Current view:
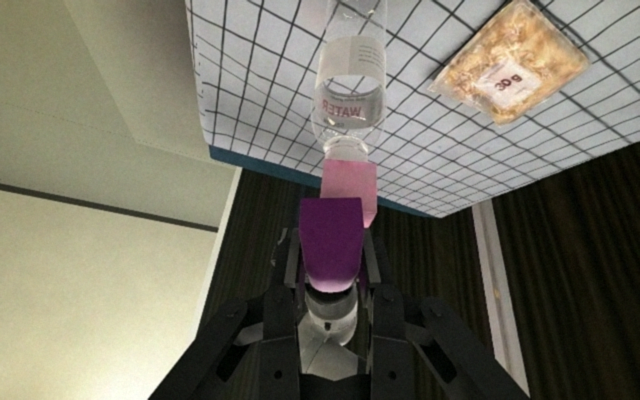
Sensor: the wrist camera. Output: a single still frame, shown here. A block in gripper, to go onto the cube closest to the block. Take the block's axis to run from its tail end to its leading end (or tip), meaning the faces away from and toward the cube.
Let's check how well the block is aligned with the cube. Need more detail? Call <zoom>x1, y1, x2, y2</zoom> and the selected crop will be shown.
<zoom>250, 170, 410, 330</zoom>
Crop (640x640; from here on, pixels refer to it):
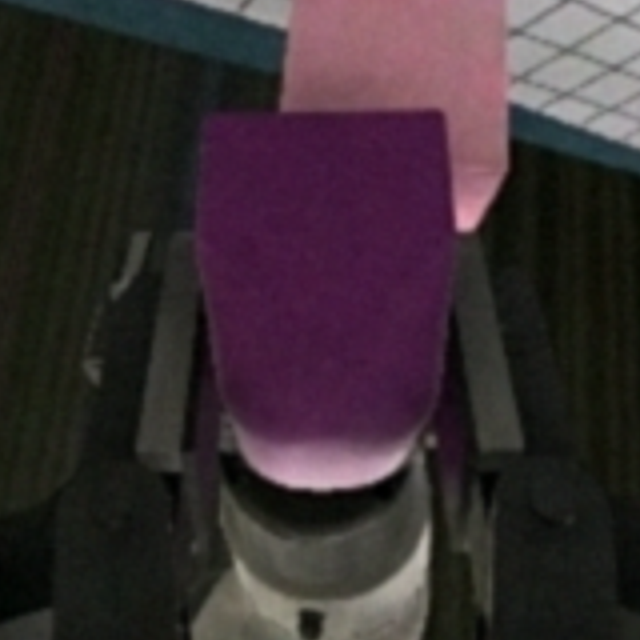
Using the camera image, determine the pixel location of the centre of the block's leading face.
(324, 208)
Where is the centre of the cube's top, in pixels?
(380, 204)
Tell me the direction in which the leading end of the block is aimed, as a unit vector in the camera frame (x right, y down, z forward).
[0.00, -0.88, 0.48]
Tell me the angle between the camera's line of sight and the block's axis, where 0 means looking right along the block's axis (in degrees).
67 degrees
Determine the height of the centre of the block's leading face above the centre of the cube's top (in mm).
4.2 mm
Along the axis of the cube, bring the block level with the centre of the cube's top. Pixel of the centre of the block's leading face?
(326, 182)
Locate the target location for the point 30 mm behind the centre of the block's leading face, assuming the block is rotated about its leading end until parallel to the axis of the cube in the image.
(304, 411)
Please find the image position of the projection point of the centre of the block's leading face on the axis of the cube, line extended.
(378, 229)
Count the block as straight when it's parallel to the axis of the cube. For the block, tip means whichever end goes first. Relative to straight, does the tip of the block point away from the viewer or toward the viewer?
away
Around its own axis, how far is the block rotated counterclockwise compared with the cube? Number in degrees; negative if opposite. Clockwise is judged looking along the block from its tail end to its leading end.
1
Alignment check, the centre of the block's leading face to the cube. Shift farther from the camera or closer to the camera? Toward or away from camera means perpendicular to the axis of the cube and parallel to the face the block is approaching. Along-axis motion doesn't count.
farther
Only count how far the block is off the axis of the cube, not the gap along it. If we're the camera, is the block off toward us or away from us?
toward us
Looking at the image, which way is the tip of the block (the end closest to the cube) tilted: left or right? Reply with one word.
left
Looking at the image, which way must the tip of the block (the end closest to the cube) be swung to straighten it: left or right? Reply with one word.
right
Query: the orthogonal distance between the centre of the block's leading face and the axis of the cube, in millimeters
11.6 mm
